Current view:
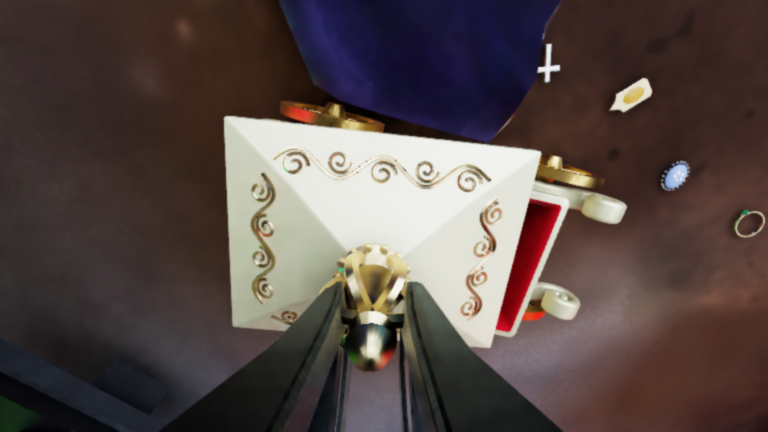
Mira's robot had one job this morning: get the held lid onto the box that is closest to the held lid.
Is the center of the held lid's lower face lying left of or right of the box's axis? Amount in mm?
24.1 mm left
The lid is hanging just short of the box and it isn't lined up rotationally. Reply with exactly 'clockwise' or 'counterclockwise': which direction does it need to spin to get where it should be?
clockwise
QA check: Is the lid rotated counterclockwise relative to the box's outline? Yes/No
Yes
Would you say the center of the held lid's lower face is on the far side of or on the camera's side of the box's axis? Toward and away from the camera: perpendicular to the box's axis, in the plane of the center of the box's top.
camera's side
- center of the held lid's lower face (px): [374, 243]
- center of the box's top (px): [439, 253]
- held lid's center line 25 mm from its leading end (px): [372, 279]
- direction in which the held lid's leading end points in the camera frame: [-0.01, -0.34, 0.94]
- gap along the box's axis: 20.0 mm
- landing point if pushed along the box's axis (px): [375, 223]
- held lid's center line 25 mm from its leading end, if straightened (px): [371, 278]
